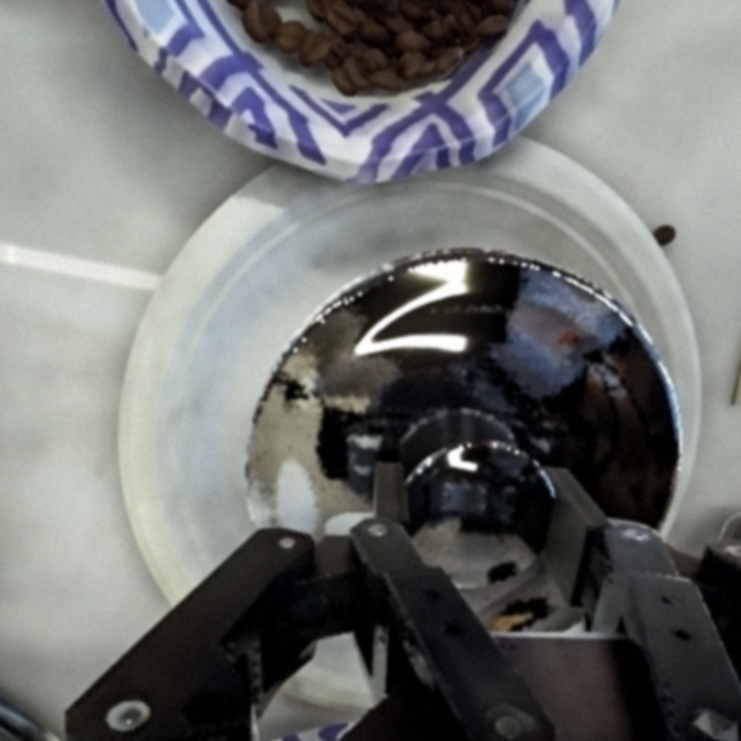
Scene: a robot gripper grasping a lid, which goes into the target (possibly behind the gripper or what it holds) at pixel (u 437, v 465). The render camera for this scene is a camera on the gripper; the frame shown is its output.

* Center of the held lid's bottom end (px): [453, 468]
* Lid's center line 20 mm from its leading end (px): [463, 491]
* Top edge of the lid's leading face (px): [467, 247]
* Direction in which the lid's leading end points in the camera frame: [-0.01, -0.41, 0.91]
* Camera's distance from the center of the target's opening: 22.9 cm
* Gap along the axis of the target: 33.5 mm
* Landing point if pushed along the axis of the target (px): [424, 443]
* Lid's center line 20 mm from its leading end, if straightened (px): [475, 487]
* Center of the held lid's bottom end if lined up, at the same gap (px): [467, 493]
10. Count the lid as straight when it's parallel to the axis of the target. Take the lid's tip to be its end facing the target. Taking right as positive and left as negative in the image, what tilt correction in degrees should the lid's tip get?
-10°
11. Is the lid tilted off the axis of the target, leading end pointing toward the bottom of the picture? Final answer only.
No
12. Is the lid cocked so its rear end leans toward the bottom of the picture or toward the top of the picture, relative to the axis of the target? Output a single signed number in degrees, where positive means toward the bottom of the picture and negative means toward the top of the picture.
3
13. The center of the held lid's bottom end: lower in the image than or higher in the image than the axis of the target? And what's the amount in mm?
Higher, 8.9 mm
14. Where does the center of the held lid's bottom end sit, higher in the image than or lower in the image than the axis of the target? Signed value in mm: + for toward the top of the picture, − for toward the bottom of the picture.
8.9
